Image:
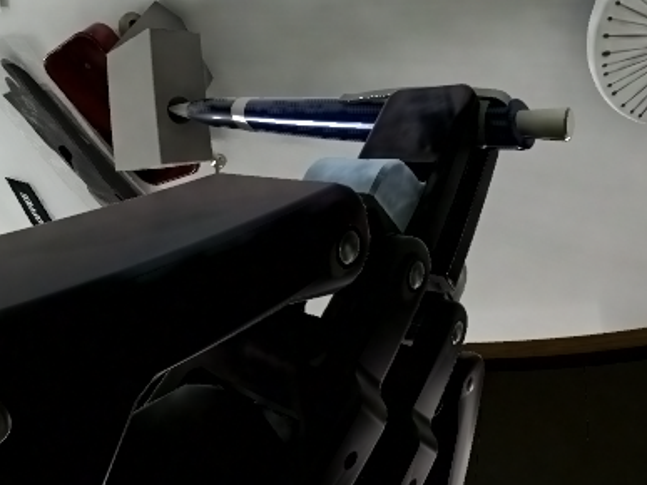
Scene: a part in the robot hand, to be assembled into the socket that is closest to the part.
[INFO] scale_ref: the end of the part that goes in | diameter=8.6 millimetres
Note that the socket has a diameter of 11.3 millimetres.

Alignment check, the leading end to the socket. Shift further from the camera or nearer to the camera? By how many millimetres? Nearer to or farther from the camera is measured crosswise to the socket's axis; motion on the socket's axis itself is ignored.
Further, 5.2 mm

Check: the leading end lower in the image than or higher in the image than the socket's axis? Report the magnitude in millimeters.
Higher, 1.6 mm

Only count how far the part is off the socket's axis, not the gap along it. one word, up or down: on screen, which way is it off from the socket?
up

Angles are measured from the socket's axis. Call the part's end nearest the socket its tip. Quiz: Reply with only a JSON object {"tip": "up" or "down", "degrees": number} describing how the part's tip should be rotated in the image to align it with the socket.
{"tip": "down", "degrees": 11}

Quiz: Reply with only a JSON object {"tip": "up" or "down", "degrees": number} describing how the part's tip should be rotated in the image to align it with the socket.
{"tip": "down", "degrees": 11}

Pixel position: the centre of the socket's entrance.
(179, 110)

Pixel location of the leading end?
(170, 109)

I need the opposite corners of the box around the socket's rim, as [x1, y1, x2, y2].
[167, 96, 192, 124]

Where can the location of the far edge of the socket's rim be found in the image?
(191, 106)

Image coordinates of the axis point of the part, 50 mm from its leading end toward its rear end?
(253, 114)

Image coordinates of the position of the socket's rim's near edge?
(168, 114)

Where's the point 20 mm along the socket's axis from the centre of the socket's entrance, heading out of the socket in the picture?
(207, 101)

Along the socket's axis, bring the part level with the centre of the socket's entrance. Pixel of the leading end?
(167, 109)

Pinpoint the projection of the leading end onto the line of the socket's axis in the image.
(182, 109)

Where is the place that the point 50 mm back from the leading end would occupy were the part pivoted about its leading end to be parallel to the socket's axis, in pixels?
(248, 83)
